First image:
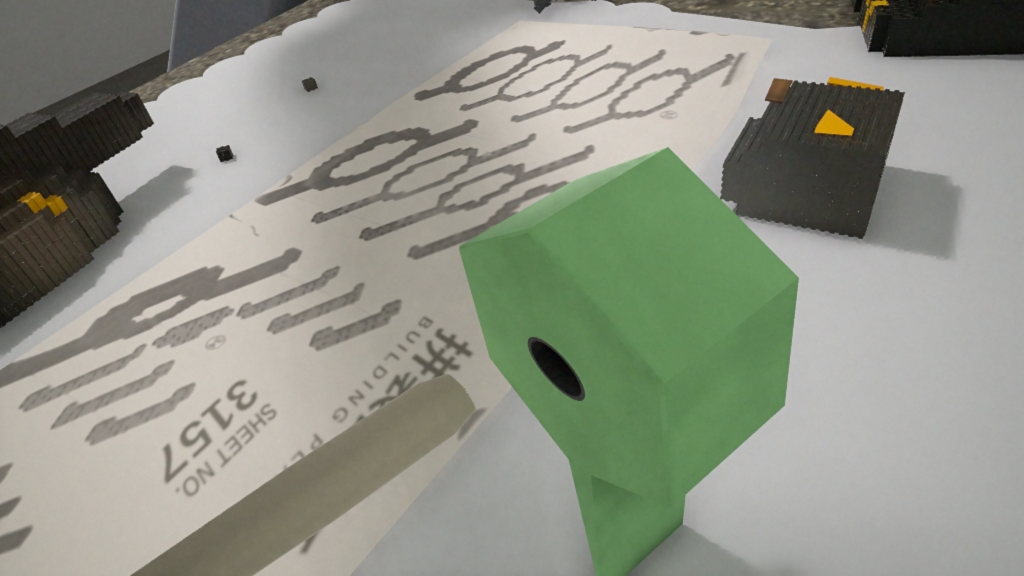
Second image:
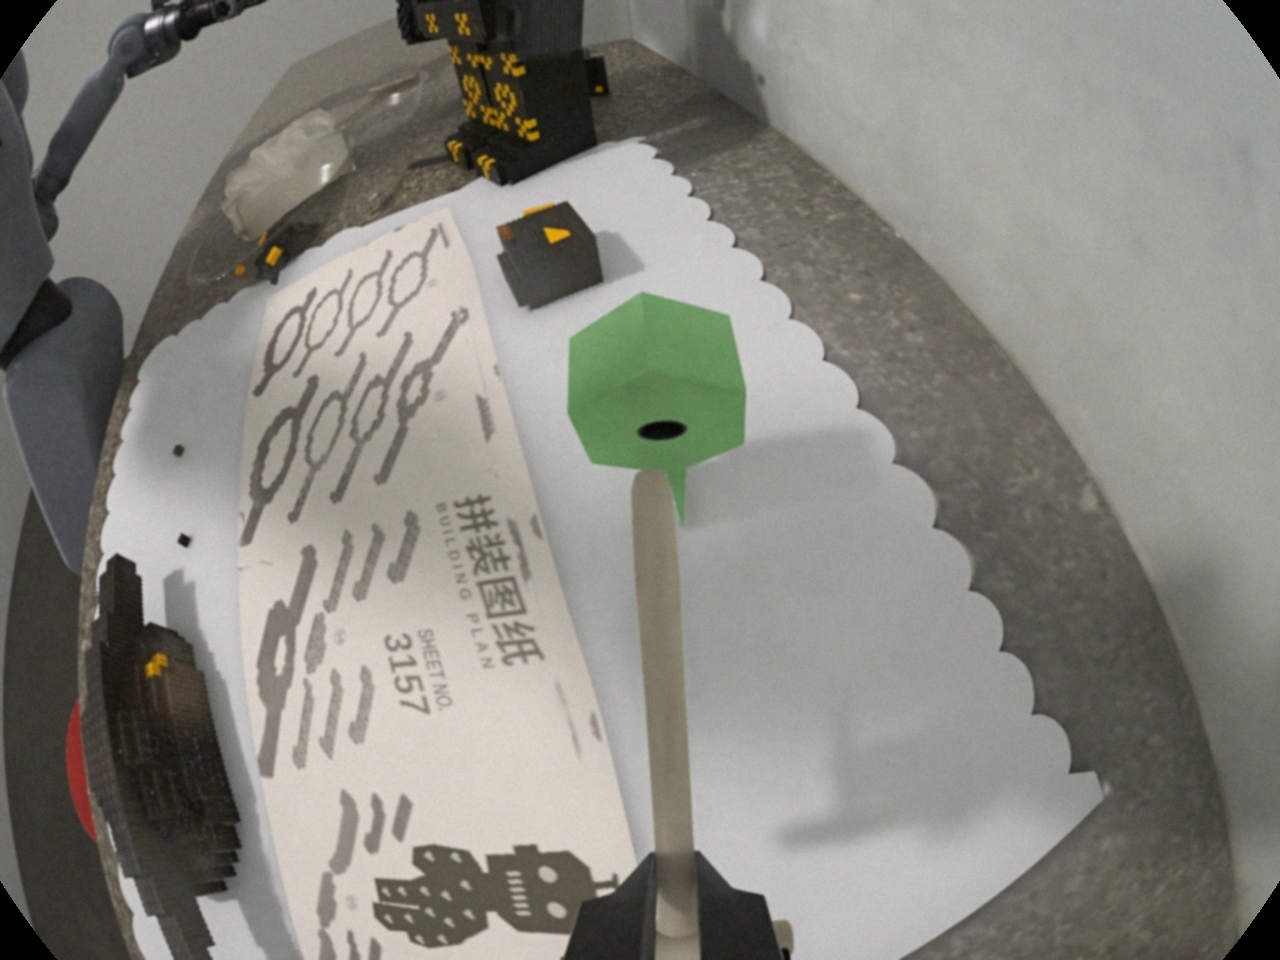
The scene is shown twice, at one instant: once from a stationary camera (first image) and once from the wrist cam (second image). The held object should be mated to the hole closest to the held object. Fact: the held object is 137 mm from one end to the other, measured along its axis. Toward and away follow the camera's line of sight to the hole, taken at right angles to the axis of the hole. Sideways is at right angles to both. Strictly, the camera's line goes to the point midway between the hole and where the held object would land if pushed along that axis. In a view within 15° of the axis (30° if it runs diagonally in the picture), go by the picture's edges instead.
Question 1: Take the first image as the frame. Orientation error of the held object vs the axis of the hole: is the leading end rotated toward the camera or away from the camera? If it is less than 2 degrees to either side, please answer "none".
none
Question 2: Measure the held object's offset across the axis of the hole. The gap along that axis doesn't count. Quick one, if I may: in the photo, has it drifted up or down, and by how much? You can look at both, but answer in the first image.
Up, 5.9 mm
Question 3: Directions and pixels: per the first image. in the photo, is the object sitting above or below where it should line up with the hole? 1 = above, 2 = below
1
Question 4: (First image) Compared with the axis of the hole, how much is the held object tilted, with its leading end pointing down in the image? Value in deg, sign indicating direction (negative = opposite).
0
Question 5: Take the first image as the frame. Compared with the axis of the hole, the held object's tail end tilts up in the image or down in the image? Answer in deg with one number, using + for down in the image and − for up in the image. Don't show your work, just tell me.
0
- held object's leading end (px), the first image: [465, 388]
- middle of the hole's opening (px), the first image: [555, 368]
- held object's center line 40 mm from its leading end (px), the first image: [242, 540]
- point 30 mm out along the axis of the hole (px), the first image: [412, 469]
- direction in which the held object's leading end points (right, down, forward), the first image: [0.78, -0.50, 0.38]
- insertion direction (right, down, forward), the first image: [0.78, -0.49, 0.39]
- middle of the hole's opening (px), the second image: [662, 430]
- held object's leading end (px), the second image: [649, 471]
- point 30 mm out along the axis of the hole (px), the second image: [670, 521]
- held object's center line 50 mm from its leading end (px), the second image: [662, 647]
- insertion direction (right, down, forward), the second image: [-0.06, -0.89, 0.46]
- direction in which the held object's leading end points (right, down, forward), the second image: [-0.05, -0.89, 0.45]
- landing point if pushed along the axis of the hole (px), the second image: [646, 425]
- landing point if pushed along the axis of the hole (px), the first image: [536, 340]
